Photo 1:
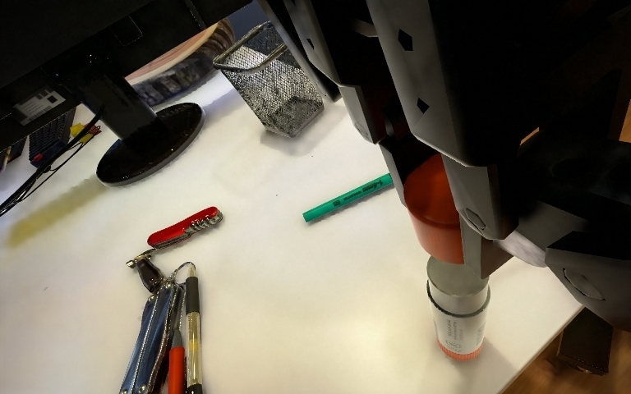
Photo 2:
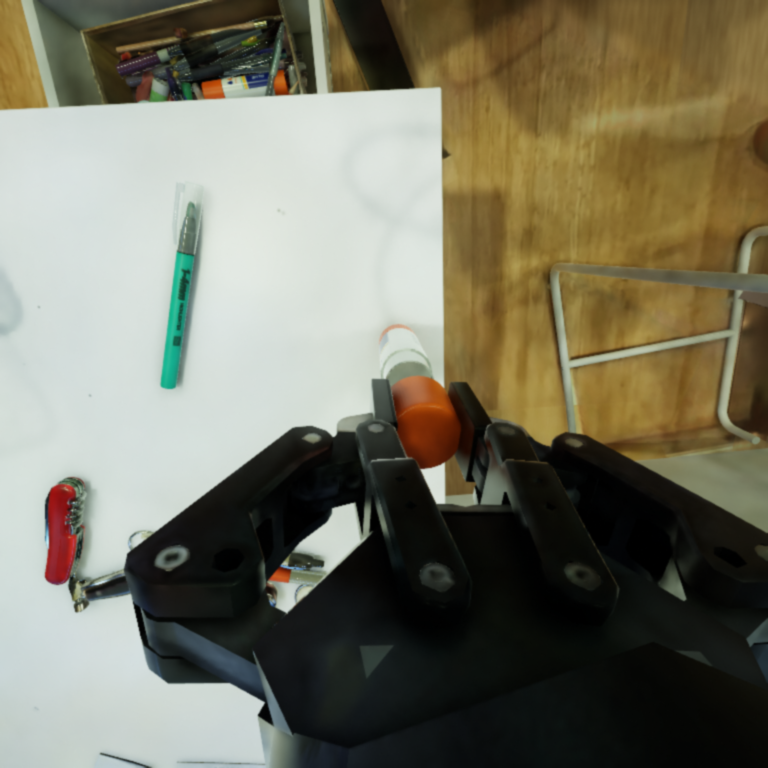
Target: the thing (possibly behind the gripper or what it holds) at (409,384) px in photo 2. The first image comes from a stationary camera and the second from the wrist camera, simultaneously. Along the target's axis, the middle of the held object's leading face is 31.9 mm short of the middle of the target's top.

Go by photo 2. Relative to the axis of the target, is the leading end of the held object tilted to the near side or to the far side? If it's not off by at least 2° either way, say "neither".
near side
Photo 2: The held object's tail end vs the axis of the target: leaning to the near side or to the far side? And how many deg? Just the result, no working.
far side, 6°
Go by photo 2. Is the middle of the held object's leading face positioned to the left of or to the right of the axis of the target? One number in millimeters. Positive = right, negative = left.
0
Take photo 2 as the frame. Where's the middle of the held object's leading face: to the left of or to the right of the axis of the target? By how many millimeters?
0 mm
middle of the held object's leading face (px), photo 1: [456, 226]
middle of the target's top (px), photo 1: [456, 269]
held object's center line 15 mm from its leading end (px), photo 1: [453, 204]
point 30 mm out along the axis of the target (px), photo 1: [455, 230]
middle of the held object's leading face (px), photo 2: [415, 406]
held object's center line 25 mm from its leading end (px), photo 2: [424, 438]
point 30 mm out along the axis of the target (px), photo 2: [415, 406]
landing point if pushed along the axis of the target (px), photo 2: [409, 383]
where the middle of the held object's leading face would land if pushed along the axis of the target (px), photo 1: [457, 268]
